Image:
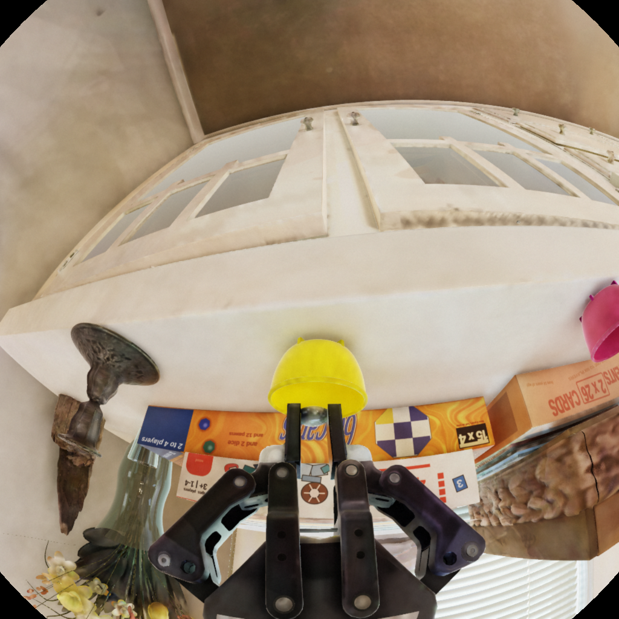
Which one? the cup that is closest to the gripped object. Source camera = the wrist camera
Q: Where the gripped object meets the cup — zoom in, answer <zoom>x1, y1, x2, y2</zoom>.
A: <zoom>200, 300, 400, 500</zoom>
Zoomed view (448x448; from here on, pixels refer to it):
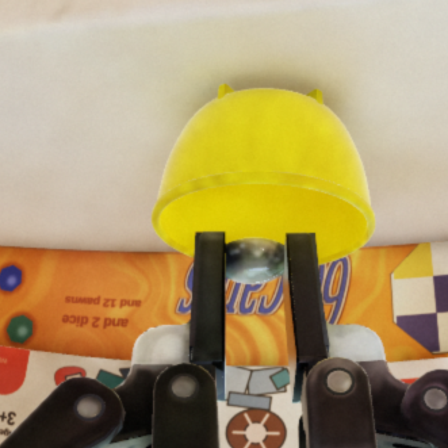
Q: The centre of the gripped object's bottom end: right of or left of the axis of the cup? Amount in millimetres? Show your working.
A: Leading end at (253, 249), cup at (263, 232)
Gap along the axis ≈ 5.0 mm
Pushed straight in, it lands at (253, 231)
Its miss has a component of 9.3 px left
Scale that way ≈ 3.84 px/mm
Offset = 9.3 / 3.84 = 2.4 mm
So: 2.4 mm left
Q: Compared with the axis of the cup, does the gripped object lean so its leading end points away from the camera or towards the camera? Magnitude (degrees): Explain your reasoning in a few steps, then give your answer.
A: If it were straight, the gripped object would be seen about 67° from end-on
It's seen about 61° from end-on
Its tail end leans 67 - 61 = 6° towards the camera, so its leading end points away from the camera
So: 6 deg away
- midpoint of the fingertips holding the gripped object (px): (253, 256)
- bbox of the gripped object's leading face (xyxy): [218, 232, 287, 264]
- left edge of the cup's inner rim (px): (159, 226)
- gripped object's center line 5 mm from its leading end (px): (253, 266)
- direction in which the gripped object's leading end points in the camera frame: [-0.02, -0.65, 0.76]
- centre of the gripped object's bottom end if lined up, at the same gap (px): (262, 249)
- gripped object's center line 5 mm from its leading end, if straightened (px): (252, 266)
